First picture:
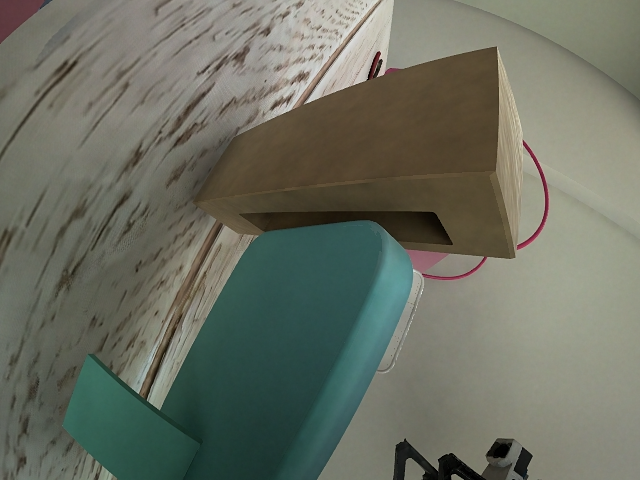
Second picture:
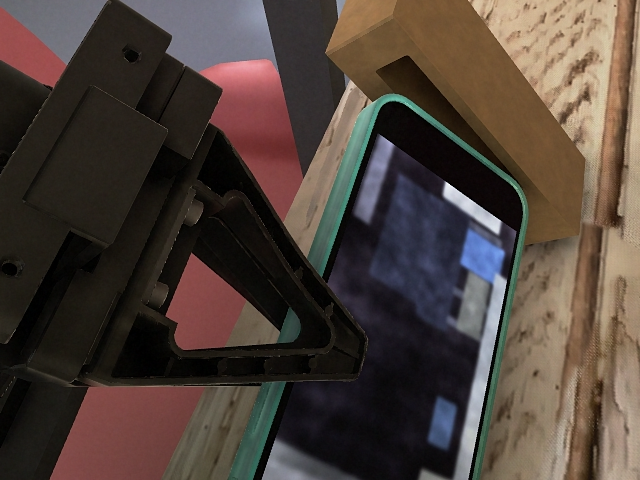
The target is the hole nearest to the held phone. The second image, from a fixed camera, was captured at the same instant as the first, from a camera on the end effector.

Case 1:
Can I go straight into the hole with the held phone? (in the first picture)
No. Tilt the held phone's back end 4° right, pivoting on its leading end. Turn it 11° clockwise, as seen from its back end. Then push it straight in.
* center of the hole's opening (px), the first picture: (317,224)
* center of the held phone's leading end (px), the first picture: (313,235)
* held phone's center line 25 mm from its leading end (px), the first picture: (274,308)
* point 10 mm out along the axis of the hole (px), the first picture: (304,253)
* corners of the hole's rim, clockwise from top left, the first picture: (237,213), (434,210), (454,245), (263,231)
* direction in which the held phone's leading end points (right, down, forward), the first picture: [0.44, -0.84, 0.32]
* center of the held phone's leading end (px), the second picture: (454,144)
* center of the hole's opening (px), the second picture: (457,137)
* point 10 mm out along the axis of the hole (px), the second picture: (453,158)
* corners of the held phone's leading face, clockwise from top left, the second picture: (381,102), (398,90), (522,184), (501,191)
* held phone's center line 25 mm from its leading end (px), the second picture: (439,200)
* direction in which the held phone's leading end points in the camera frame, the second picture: [0.30, -0.86, 0.42]
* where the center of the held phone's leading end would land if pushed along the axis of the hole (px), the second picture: (455,136)
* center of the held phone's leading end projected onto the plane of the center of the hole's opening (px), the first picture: (318,224)
